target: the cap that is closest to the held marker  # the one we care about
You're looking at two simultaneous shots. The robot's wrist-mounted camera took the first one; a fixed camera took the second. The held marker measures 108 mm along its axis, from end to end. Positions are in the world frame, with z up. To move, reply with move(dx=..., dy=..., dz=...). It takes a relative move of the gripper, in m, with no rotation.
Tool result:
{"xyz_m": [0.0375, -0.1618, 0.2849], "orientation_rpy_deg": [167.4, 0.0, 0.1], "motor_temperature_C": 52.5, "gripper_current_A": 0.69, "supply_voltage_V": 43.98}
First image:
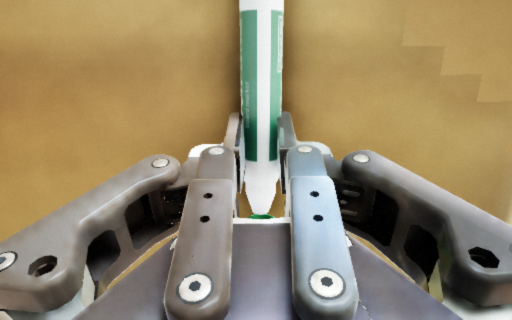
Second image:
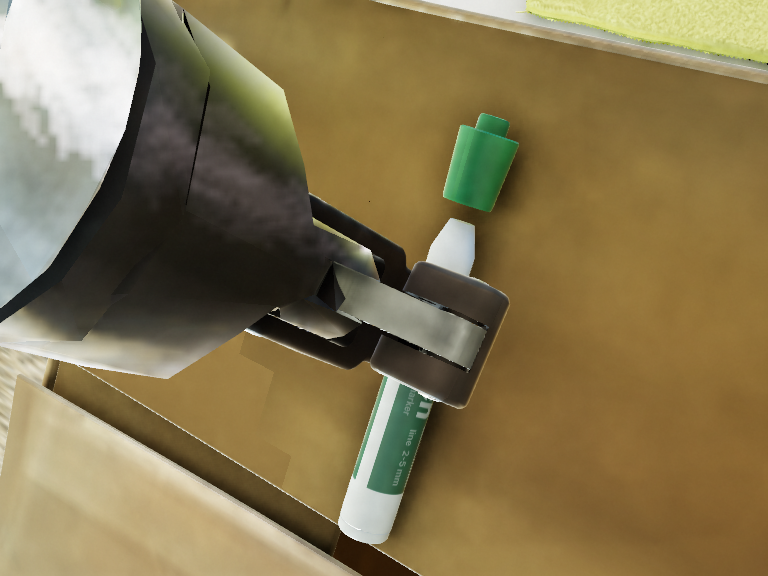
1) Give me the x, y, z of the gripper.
[0.0375, -0.1618, 0.2849]
